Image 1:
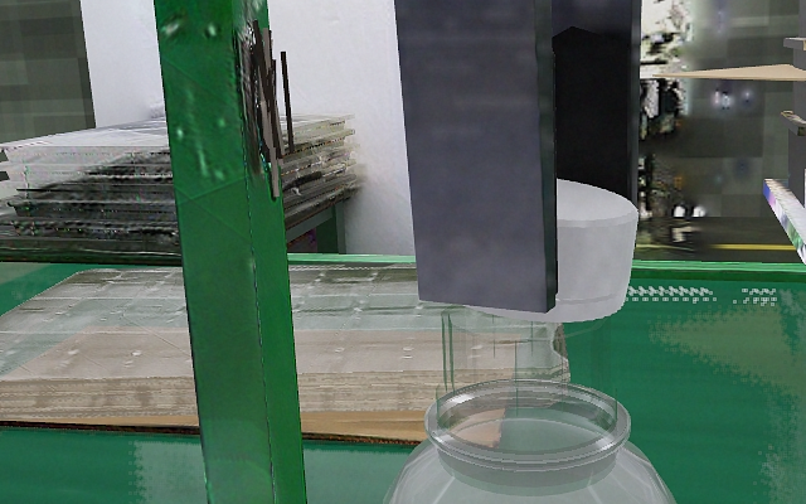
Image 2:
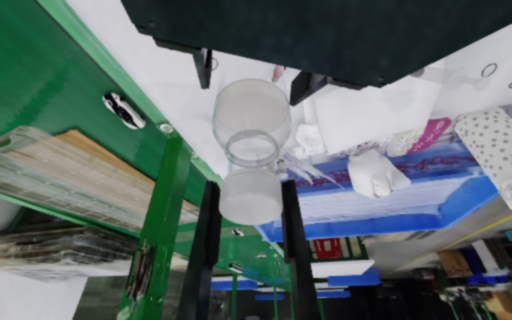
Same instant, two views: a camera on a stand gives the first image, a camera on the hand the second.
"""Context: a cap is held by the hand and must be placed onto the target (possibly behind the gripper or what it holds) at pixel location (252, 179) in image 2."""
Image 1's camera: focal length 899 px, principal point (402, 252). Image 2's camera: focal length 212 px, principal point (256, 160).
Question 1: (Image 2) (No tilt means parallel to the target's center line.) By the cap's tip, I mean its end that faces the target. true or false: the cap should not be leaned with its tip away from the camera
true
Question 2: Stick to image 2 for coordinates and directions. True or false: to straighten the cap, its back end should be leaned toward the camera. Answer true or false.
false
